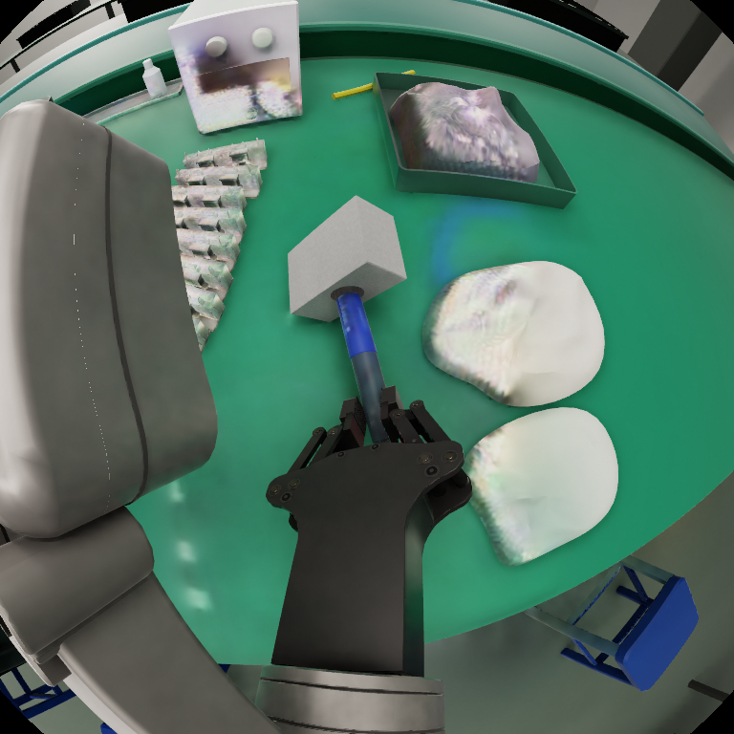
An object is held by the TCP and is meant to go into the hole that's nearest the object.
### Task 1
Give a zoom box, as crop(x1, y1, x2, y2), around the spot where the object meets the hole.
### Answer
crop(280, 270, 430, 420)
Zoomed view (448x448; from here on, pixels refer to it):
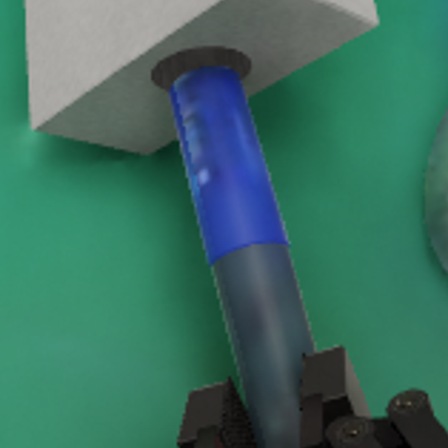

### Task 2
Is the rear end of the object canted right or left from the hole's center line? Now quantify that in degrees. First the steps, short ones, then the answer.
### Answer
Leading end at (203,82)
50 mm back along its center line: (259,292)
If it were straight, that would be at (231,299)
The difference has a component of 28.4 px right
At about 4.83 px/mm, that's 28.4 / 4.83 = 5.9 mm
Its rear end leans asin(5.9 / 50) = 7° that way, so its leading end points left
Answer: 7° right

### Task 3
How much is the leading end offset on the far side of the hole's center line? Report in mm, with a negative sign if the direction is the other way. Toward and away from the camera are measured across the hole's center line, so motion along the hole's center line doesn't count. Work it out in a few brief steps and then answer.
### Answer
Leading end at (203,82), hole at (201,71)
Gap along the axis ≈ 1.2 mm
Pushed straight in, it lands at (202,77)
Its miss has a component of 6.3 px farther from the camera
Scale that way ≈ 2.04 px/mm
Offset = 6.3 / 2.04 = 3.1 mm
Answer: 3.1
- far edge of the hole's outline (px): (204,93)
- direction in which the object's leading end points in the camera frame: [-0.25, -0.93, 0.27]
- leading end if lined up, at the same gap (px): (202,76)
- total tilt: 7°
